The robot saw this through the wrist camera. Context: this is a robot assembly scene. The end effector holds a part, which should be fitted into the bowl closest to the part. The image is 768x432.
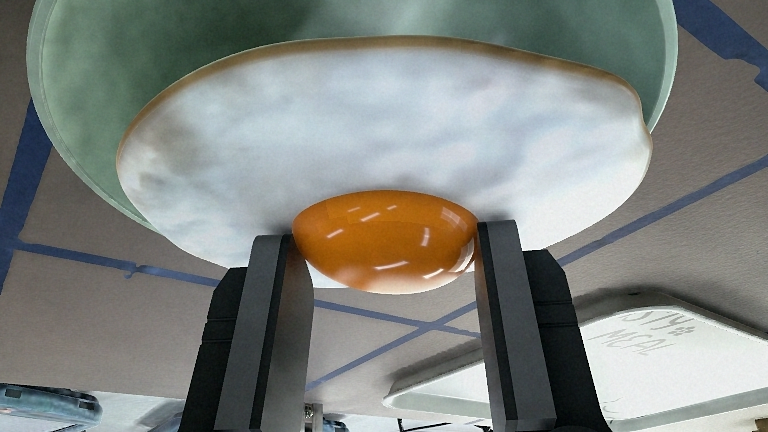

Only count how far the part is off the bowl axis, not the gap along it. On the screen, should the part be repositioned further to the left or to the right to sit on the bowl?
It should be repositioned further to the left.
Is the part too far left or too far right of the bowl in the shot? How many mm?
Right, 4.7 mm
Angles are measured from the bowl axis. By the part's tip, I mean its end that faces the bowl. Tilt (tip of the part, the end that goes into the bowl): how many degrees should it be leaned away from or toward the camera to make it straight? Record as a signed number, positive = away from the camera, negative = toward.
7°
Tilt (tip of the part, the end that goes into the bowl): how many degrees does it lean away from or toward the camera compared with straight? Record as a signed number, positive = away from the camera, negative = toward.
-7°
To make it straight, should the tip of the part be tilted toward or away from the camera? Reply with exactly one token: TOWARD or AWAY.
AWAY
